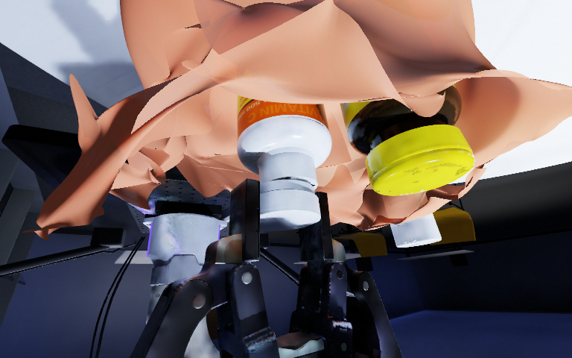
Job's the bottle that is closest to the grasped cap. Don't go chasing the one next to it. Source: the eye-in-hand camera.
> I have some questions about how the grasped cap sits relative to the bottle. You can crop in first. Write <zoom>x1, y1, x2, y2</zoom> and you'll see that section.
<zoom>220, 140, 350, 270</zoom>
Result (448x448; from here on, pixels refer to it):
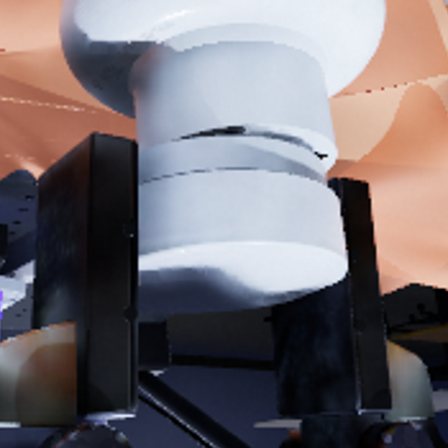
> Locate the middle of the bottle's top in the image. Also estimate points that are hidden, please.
[238, 167]
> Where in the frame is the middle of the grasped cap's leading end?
[213, 183]
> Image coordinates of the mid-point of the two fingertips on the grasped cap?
[211, 170]
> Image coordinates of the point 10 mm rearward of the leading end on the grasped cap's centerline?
[217, 243]
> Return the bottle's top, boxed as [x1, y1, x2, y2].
[138, 124, 336, 201]
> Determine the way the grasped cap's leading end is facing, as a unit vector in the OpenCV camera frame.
[-0.08, -0.90, 0.42]
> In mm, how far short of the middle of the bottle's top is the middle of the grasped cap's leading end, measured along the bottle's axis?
1.7 mm
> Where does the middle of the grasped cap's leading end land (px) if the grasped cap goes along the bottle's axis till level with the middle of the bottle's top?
[212, 174]
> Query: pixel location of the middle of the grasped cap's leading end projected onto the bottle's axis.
[239, 177]
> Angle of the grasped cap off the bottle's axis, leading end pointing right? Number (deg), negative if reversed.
1
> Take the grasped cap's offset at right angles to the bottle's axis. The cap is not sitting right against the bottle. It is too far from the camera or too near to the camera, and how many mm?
Too far from the camera, by 1.7 mm.
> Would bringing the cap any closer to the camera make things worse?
No
